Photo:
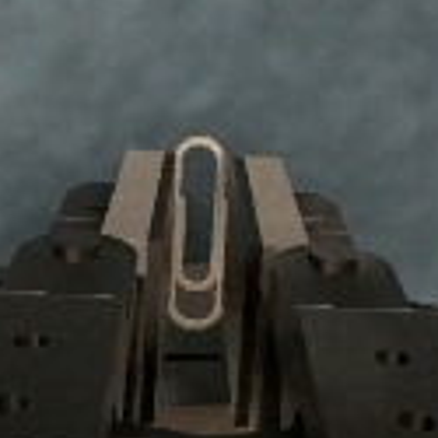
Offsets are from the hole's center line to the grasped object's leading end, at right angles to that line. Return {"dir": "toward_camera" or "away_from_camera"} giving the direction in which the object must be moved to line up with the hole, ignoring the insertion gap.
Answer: {"dir": "toward_camera"}

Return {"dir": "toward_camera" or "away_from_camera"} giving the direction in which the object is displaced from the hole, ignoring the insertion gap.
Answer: {"dir": "away_from_camera"}
